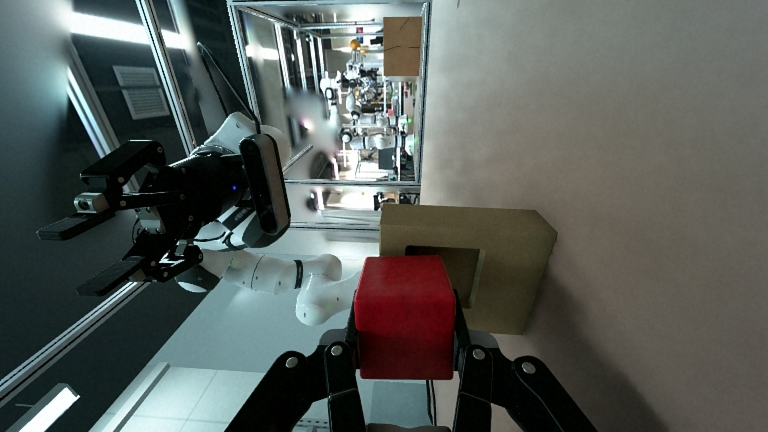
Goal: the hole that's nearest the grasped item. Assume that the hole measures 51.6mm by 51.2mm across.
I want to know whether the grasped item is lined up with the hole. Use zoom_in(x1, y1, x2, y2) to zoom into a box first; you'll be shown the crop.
zoom_in(290, 180, 520, 410)
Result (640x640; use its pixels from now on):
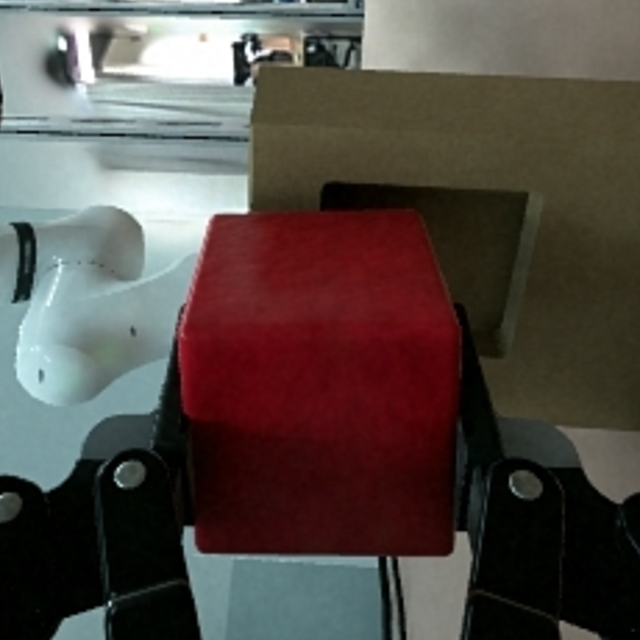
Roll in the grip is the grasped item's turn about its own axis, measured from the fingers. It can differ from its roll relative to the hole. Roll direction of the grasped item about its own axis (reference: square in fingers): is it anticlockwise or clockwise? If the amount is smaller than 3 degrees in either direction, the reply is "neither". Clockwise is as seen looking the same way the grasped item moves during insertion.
neither
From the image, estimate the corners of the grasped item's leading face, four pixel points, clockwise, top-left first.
[210, 210], [420, 206], [417, 389], [222, 390]
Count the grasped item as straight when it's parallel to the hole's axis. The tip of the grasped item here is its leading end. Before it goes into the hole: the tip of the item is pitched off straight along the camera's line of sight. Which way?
Away from the lens
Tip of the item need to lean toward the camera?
Yes
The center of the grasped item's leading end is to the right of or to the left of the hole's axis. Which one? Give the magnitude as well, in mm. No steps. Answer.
25.4 mm left
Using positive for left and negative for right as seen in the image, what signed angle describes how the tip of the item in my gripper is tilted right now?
2.2°
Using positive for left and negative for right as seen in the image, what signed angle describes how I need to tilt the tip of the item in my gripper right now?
-2.2°
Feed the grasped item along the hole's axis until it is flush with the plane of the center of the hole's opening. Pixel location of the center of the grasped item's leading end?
[316, 275]
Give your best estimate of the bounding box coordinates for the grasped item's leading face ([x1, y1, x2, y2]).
[210, 206, 420, 390]
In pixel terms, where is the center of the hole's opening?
[420, 274]
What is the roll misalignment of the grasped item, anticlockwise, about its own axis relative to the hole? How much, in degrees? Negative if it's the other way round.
4.1
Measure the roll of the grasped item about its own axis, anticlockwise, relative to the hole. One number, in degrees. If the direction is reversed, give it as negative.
4.1
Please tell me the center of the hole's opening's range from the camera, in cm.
19.7 cm
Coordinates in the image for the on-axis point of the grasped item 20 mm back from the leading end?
[318, 352]
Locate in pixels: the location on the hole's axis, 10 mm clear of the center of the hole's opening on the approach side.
[425, 302]
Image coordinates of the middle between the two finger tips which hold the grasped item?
[320, 327]
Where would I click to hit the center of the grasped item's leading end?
[316, 302]
